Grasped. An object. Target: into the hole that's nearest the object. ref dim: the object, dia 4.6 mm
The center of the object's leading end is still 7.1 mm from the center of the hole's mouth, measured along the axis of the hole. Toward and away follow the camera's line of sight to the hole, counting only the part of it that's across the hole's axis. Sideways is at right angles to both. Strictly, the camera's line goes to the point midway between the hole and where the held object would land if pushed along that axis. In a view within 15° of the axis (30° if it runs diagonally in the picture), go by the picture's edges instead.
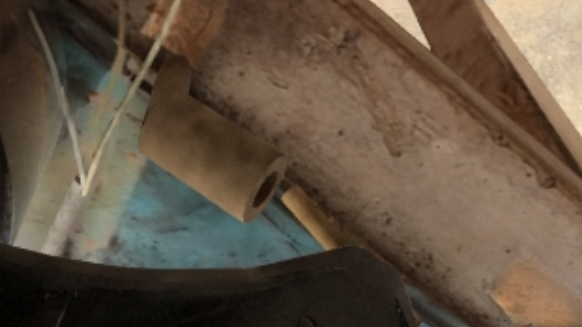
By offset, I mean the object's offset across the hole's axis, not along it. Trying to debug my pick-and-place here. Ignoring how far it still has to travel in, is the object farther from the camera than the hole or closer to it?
Closer
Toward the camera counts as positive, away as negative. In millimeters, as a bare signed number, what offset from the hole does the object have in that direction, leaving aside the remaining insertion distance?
8.1
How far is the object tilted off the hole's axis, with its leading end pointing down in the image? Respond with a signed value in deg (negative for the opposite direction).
-14.5
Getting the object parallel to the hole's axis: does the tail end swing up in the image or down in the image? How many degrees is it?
up, 14.5°
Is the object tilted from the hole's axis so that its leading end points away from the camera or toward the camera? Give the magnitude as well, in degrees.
away, 1.5°
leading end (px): [289, 192]
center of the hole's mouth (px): [265, 189]
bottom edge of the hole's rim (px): [254, 208]
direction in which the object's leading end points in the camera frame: [-0.66, -0.61, 0.43]
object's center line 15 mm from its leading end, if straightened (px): [350, 231]
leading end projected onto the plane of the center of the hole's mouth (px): [262, 175]
